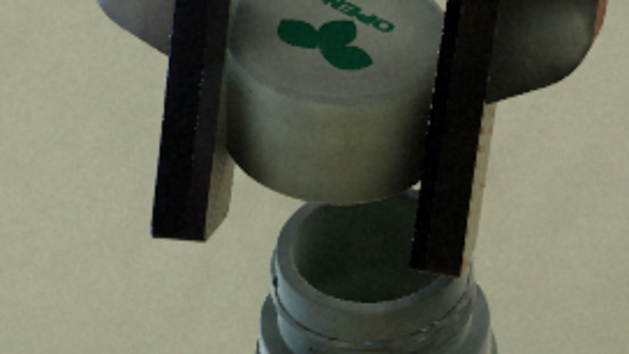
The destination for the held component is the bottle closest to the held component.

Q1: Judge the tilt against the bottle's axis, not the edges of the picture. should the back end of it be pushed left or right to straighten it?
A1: left
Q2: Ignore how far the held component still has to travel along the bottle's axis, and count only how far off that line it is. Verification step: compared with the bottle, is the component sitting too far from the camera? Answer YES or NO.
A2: YES
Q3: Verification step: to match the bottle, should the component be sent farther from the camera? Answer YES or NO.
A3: NO
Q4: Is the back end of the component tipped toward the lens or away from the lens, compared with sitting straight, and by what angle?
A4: Away from the lens, 2°
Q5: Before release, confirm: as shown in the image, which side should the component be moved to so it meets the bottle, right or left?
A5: Right
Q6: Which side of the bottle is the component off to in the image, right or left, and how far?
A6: Left, 4.0 mm
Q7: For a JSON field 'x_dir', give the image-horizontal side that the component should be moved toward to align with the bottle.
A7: right
